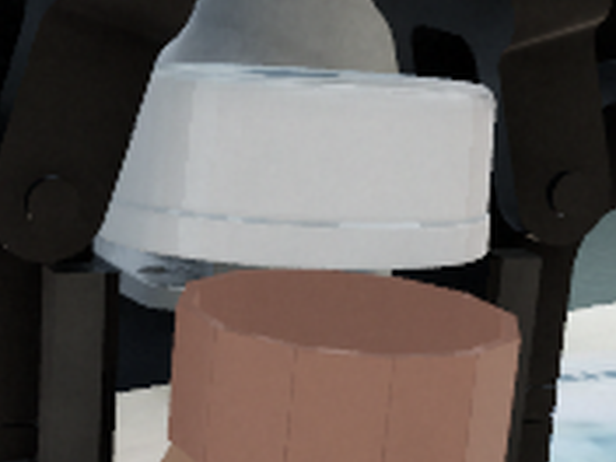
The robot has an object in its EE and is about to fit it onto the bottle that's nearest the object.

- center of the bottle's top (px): (350, 307)
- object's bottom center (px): (293, 241)
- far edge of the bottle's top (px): (350, 268)
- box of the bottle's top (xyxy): [179, 266, 520, 356]
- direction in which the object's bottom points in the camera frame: [-0.06, 0.98, 0.19]
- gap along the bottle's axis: 4.2 mm
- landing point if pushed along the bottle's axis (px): (290, 280)
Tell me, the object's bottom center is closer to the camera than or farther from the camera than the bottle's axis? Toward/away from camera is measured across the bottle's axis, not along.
farther
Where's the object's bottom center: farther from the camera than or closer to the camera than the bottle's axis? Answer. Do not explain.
farther
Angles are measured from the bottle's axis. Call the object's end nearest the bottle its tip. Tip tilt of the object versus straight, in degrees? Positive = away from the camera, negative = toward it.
-5°
